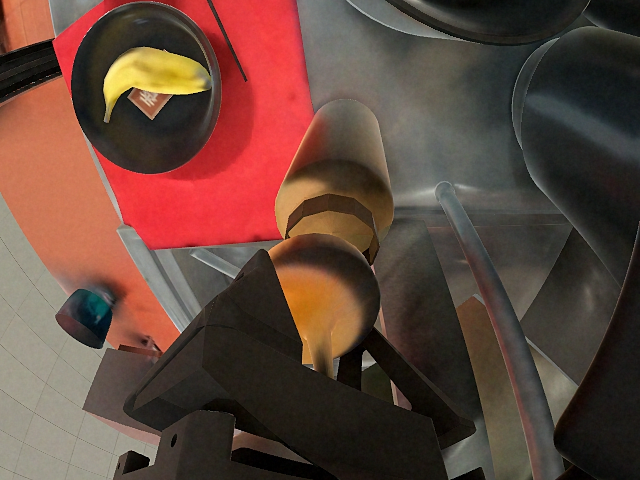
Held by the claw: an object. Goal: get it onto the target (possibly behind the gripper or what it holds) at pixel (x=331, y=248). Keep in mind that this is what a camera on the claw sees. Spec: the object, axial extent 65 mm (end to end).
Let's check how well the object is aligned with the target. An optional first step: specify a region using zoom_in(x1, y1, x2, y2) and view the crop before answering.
zoom_in(180, 100, 510, 430)
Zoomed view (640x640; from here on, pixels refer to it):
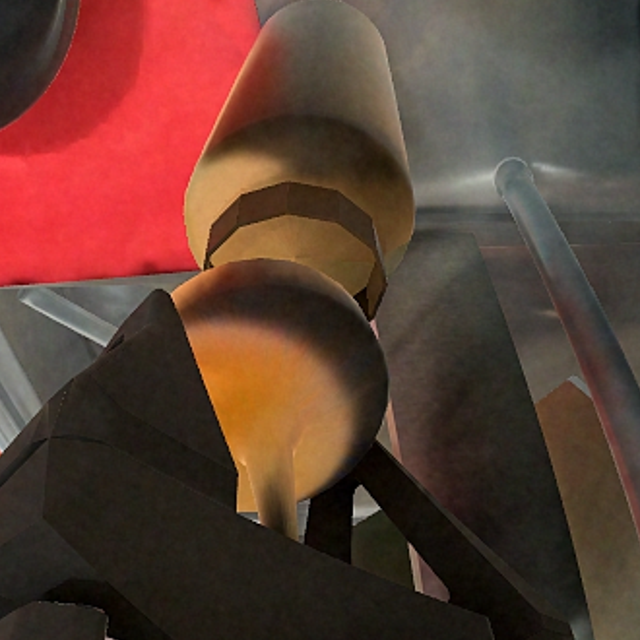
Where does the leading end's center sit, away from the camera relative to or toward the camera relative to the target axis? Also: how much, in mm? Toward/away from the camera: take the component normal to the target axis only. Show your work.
Leading end at [256, 376], target at [293, 288]
Gap along the axis ≈ 36.1 mm
Pushed straight on, it lands at [263, 280]
Its miss has a component of 7.2 px toward the camera
Scale that way ≈ 2.56 px/mm
Offset = 7.2 / 2.56 = 2.8 mm
=> toward, 2.8 mm
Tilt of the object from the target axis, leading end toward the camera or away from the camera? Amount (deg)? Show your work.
If it were straight, the object would be seen about 51° from end-on
It's seen about 33° from end-on
Its back end leans 51 - 33 = 18° toward the camera, so its leading end points away from the camera
=> away, 18 degrees
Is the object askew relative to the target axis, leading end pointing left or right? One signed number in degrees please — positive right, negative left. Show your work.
Leading end at [256, 376]
50 mm back along its center line: [298, 520]
If it were straight, that would be at [243, 568]
The difference has a component of 52.3 px right
At about 5.38 px/mm, that's 52.3 / 5.38 = 9.7 mm
Its back end leans asin(9.7 / 50) = 11° that way, so its leading end points left
=> -11
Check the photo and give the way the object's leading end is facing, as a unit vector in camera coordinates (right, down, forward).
[-0.17, -0.36, 0.92]
